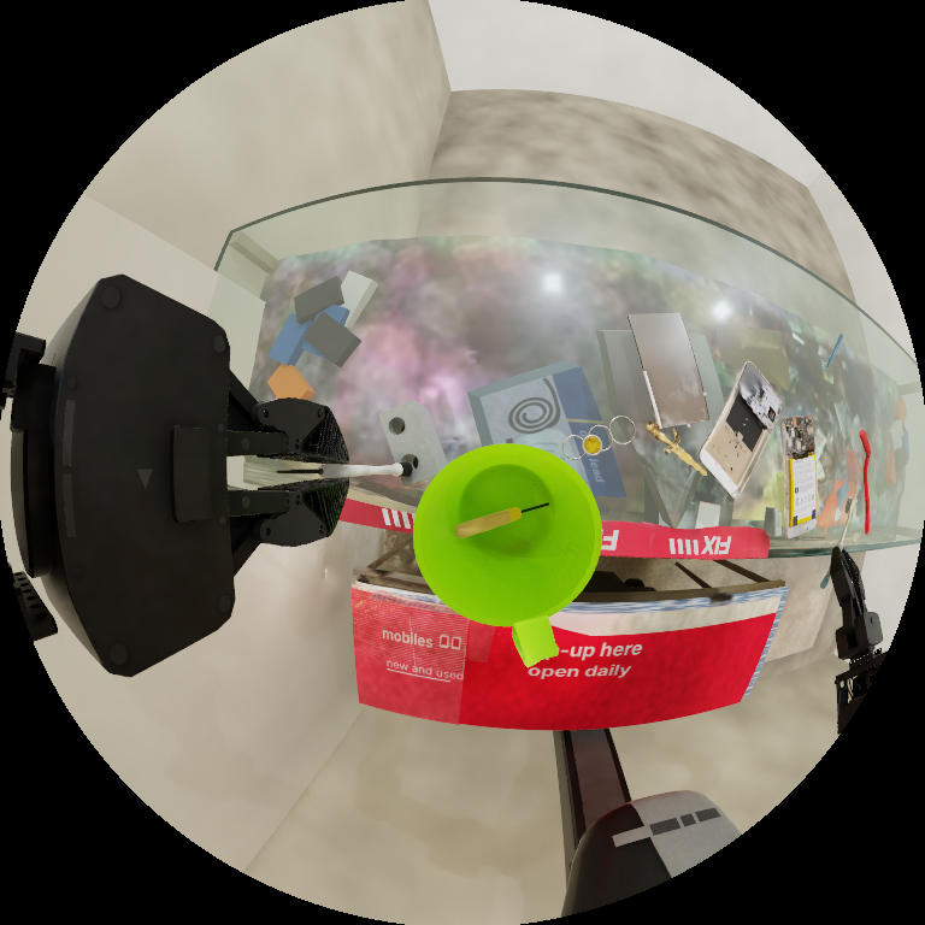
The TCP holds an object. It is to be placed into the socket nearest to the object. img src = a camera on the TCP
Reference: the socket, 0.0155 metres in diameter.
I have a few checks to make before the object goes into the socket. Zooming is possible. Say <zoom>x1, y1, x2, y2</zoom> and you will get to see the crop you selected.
<zoom>340, 410, 470, 540</zoom>
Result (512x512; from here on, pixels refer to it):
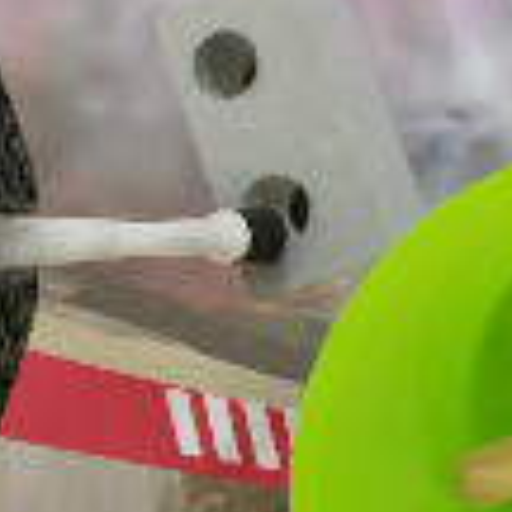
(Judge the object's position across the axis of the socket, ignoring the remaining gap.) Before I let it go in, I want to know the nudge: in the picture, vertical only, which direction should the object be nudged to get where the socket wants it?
Up
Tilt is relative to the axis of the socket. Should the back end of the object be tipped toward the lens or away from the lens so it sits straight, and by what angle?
Toward the lens, 15°
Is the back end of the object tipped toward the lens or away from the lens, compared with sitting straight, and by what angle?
Away from the lens, 15°
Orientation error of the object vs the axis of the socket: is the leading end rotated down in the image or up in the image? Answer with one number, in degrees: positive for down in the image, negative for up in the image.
+1
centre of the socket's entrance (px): (275, 209)
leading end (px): (261, 236)
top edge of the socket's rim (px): (275, 173)
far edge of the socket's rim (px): (241, 210)
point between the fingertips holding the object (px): (12, 240)
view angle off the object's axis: 33°
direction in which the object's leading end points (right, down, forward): [0.39, 0.01, 0.92]
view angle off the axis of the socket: 17°
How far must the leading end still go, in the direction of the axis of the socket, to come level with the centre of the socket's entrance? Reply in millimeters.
Can't tell exactly from this far: roughly 0 to 24 mm. A closer look would settle it.
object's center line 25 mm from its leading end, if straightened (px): (222, 238)
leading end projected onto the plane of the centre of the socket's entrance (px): (267, 235)
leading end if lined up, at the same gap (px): (270, 209)
